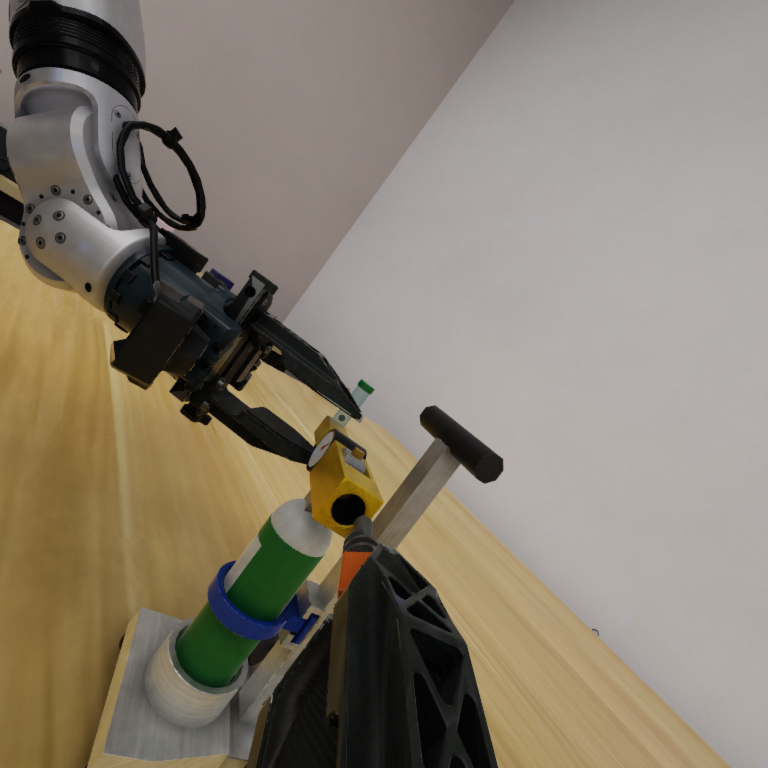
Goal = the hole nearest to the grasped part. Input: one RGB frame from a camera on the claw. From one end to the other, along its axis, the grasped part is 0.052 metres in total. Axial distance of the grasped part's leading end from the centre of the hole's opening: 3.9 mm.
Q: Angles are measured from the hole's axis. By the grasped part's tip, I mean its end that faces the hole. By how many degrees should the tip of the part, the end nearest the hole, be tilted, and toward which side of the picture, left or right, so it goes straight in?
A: 10.8° to the left
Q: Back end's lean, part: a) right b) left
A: b
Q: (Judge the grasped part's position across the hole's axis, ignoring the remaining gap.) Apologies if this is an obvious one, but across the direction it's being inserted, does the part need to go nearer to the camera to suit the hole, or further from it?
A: nearer
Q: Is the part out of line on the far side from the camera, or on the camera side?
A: On the far side from the camera, 2.4 mm.
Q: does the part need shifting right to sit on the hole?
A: no
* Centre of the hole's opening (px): [348, 510]
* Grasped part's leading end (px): [363, 517]
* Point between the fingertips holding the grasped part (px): [358, 585]
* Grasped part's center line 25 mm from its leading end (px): [359, 562]
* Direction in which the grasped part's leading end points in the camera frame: [0.00, -0.27, 0.96]
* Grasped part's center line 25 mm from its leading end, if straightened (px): [374, 558]
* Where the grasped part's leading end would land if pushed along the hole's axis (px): [362, 512]
